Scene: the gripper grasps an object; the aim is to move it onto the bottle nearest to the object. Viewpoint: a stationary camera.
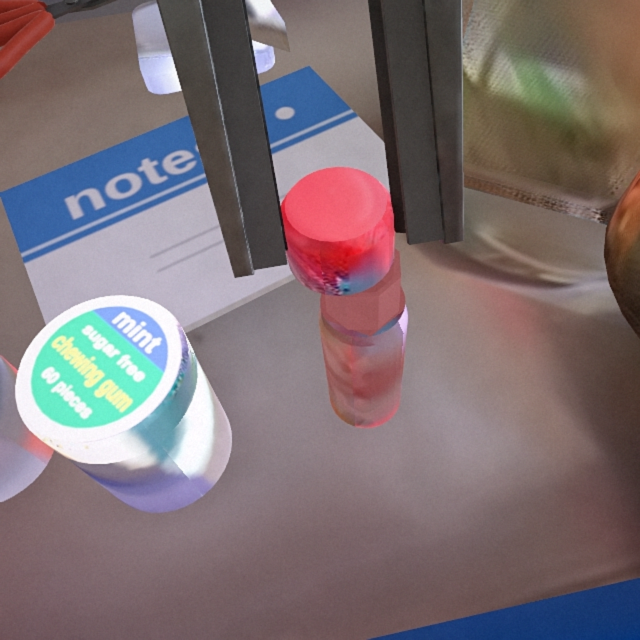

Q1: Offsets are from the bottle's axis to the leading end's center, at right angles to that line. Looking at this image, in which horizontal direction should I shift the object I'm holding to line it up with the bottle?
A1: To the right.
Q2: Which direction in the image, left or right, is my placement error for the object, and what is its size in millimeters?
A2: Left, 5.6 mm
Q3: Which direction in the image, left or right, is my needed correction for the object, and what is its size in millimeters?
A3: Right, 5.6 mm
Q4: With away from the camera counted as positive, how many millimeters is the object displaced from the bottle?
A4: -2.4 mm
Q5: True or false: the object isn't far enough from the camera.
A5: True
